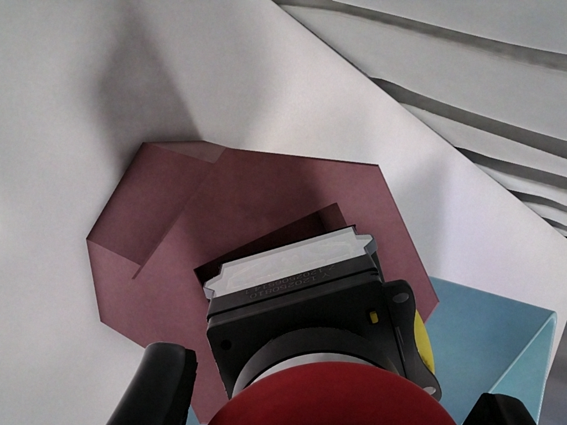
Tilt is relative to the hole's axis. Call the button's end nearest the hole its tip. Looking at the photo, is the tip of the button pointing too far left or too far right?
It's pointing too far right.
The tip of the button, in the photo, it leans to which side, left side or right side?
right
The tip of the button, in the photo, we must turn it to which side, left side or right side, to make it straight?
left
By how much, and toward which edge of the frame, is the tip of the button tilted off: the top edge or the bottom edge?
14° toward the top edge
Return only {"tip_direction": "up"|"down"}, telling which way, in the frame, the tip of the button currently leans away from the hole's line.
{"tip_direction": "up"}
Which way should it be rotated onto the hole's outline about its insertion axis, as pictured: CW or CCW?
CCW
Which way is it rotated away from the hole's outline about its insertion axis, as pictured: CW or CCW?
CW
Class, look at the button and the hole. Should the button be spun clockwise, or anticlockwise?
anticlockwise
